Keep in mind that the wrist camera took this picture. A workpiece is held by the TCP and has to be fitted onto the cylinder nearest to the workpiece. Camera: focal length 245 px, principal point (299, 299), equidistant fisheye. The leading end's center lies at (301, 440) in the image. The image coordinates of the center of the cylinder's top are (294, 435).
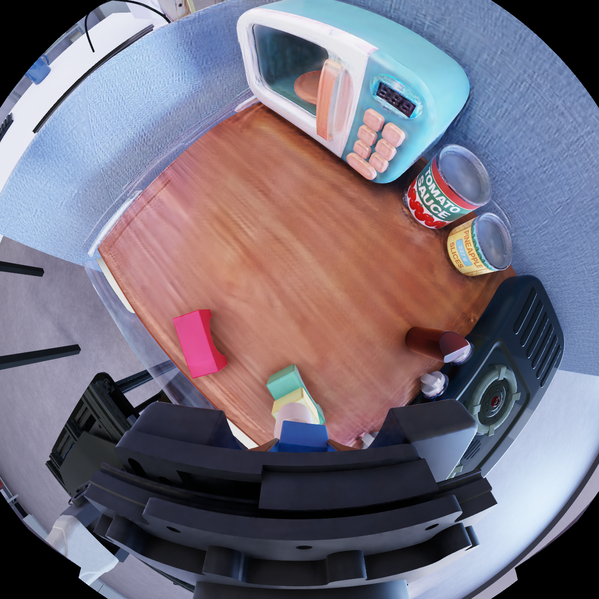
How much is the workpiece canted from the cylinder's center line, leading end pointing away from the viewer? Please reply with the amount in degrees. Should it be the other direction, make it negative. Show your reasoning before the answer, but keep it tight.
If it were straight, the workpiece would be seen about 31° from end-on
It's seen about 32° from end-on
Its tail end leans 32 - 31 = 1° away from the viewer, so its leading end points toward the viewer
Answer: -1
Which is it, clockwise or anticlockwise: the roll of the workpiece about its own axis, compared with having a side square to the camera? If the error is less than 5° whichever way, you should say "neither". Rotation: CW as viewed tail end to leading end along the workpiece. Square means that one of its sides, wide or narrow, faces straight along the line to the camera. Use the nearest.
clockwise
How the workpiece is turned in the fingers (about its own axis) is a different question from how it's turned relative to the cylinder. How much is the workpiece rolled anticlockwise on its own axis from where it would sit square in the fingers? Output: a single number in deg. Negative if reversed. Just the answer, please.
-9
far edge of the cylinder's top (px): (294, 451)
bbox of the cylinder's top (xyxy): [273, 418, 314, 451]
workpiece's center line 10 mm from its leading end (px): (301, 448)
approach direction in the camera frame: [-0.02, 0.03, 1.00]
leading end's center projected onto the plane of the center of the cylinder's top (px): (301, 434)
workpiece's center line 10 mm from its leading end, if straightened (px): (301, 448)
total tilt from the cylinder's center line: 1°
